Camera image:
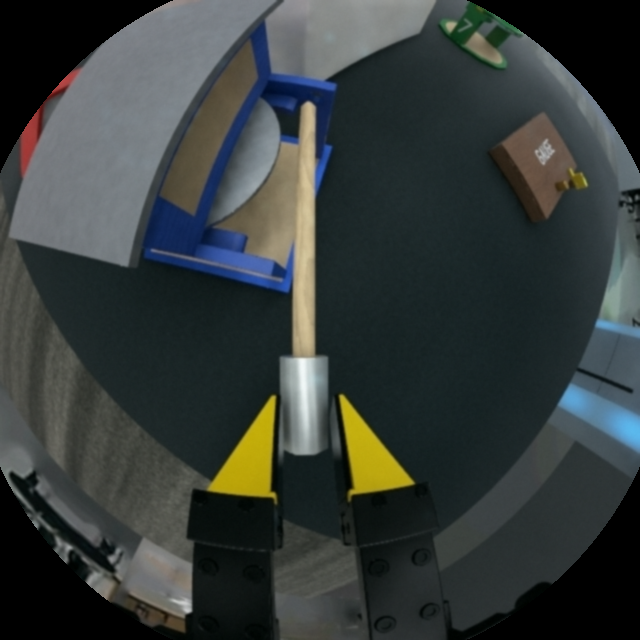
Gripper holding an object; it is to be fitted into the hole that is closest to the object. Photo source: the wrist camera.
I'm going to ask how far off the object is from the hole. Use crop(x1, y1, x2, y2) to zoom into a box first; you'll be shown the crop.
crop(250, 40, 360, 150)
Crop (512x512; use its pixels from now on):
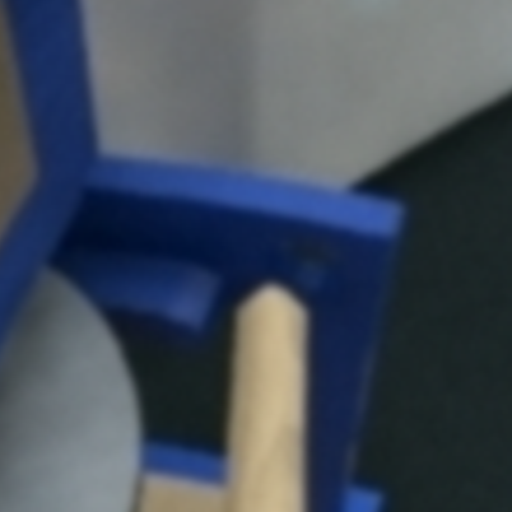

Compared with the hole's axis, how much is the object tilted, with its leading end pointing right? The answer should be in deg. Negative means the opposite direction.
-11

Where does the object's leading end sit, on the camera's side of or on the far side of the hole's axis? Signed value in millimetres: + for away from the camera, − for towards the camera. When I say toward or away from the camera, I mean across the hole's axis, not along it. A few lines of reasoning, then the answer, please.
Leading end at (272, 295), hole at (304, 271)
Gap along the axis ≈ 14.8 mm
Pushed straight in, it lands at (304, 225)
Its miss has a component of 43.5 px towards the camera
Scale that way ≈ 4.54 px/mm
Offset = 43.5 / 4.54 = 9.6 mm
So: -9.6

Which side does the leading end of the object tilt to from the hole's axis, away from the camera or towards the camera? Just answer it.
away
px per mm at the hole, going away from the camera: 4.4
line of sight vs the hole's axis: 48°
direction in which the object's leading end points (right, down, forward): [0.00, -1.00, 0.09]
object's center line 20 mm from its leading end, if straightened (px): (224, 405)
